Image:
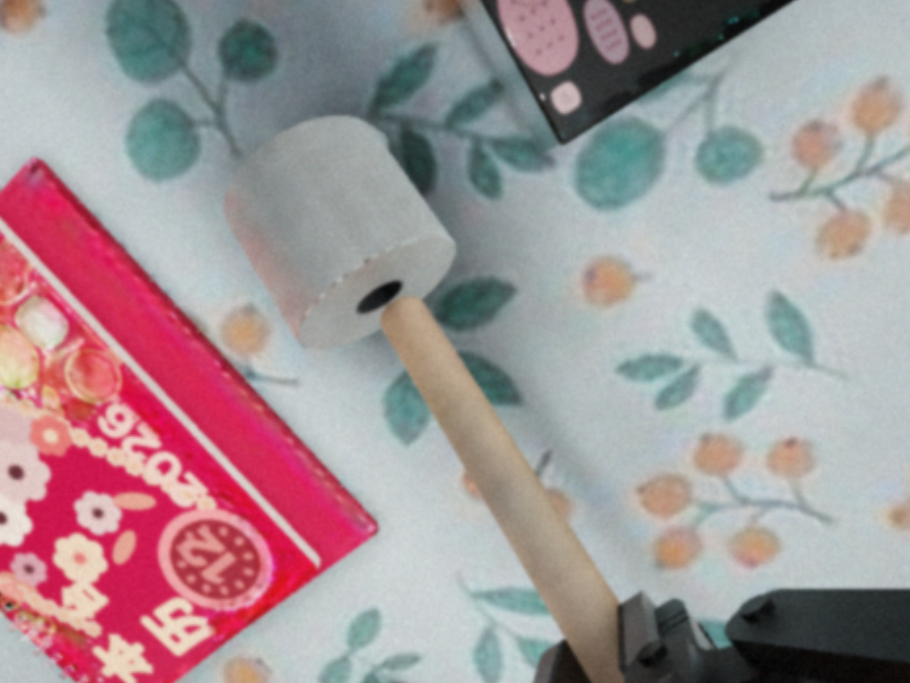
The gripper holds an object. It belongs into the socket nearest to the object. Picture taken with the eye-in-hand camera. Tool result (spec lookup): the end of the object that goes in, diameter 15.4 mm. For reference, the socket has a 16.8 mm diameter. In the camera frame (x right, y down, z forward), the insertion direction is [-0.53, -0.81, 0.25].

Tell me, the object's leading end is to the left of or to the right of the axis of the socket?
right

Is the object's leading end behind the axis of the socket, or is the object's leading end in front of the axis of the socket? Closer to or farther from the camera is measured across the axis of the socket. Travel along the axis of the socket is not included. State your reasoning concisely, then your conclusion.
Leading end at [396, 305], socket at [379, 297]
Gap along the axis ≈ 7.9 mm
Pushed straight in, it lands at [383, 286]
Its miss has a component of 7.0 px toward the viewer
Scale that way ≈ 1.08 px/mm
Offset = 7.0 / 1.08 = 6.5 mm
=> in front

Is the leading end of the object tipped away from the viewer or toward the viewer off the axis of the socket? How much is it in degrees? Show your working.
If it were straight, the object would be seen about 71° from end-on
It's seen about 57° from end-on
Its back end leans 71 - 57 = 14° toward the viewer, so its leading end points away from the viewer
=> away, 14°

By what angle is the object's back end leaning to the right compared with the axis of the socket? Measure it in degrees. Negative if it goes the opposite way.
-1
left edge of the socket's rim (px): [358, 311]
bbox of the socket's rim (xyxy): [357, 281, 401, 312]
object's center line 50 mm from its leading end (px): [477, 435]
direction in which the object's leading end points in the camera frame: [-0.47, -0.74, 0.48]
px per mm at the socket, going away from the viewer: 1.0
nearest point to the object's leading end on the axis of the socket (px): [392, 316]
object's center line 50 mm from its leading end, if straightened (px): [485, 439]
